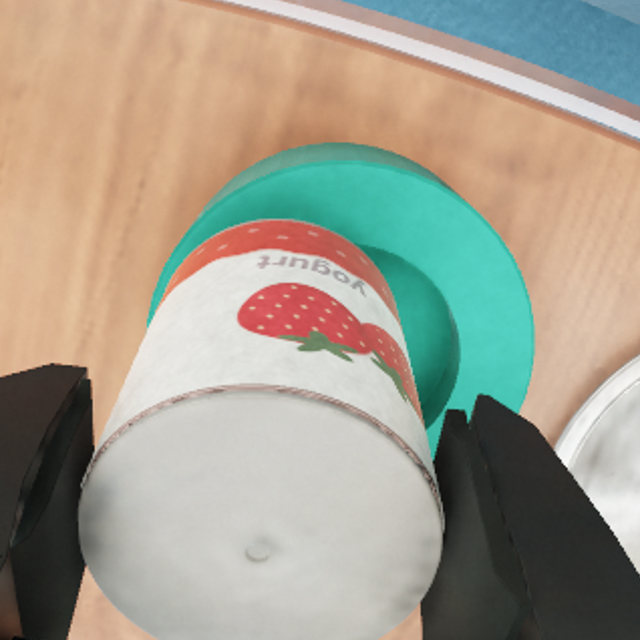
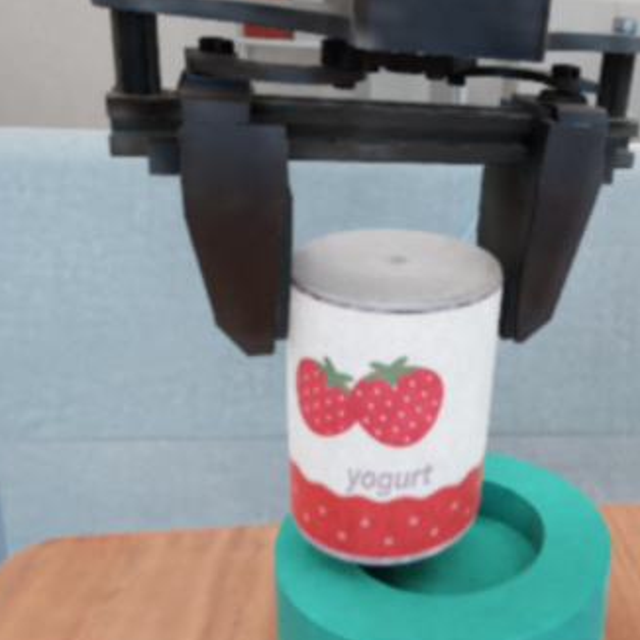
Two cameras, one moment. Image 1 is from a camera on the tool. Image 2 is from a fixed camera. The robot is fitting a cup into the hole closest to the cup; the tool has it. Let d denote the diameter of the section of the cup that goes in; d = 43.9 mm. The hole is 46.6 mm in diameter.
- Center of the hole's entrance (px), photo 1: [341, 360]
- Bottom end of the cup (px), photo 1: [278, 329]
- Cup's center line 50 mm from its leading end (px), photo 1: [262, 500]
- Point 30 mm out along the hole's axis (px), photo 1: [348, 429]
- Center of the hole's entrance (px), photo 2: [446, 527]
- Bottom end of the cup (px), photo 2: [386, 499]
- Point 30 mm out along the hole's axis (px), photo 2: [449, 411]
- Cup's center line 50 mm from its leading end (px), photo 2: [395, 306]
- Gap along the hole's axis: 5.7 mm
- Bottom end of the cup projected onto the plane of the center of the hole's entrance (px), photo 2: [386, 520]
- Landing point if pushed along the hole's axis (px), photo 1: [280, 319]
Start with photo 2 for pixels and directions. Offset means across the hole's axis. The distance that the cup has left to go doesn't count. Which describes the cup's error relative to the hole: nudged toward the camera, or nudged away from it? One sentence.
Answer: It's nudged away from the camera.
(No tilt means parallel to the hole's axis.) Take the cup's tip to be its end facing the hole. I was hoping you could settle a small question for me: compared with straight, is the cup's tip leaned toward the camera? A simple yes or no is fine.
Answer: No
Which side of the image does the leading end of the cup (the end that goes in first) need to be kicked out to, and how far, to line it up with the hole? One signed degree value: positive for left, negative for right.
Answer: -2.1°
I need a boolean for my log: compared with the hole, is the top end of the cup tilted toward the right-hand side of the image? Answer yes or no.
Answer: yes
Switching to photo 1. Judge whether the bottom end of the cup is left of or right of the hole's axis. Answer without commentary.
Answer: Left
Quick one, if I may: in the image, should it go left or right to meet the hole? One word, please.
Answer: right
